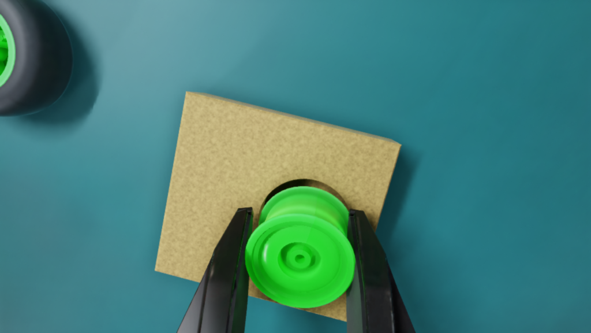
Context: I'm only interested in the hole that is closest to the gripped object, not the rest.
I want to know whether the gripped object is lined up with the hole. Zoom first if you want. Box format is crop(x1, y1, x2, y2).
crop(210, 163, 380, 333)
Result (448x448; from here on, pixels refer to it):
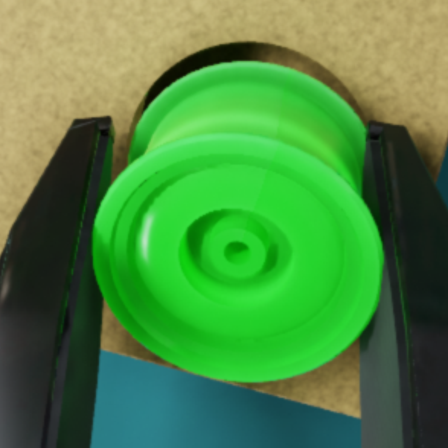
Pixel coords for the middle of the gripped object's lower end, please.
(252, 174)
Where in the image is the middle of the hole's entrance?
(248, 163)
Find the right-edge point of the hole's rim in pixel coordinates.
(372, 183)
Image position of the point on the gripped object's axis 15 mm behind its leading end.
(240, 238)
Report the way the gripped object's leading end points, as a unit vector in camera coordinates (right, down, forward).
[0.13, -0.35, 0.93]
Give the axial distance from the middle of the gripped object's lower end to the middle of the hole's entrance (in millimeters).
3.6 mm
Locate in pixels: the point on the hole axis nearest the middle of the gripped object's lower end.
(247, 172)
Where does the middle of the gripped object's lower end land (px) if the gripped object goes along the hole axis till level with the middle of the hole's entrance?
(253, 165)
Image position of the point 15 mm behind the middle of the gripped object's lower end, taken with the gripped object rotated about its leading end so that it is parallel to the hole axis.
(246, 218)
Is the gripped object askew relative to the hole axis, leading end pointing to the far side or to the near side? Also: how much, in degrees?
near side, 11°
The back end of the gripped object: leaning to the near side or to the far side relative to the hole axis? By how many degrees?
far side, 11°
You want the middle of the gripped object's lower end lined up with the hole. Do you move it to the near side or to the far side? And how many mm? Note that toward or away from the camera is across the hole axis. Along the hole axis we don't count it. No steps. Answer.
near side, 0.2 mm
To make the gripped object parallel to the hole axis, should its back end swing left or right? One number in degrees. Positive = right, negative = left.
+1
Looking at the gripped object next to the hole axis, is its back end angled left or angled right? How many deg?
left, 1°
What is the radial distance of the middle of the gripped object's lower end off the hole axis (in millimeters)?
0.8 mm
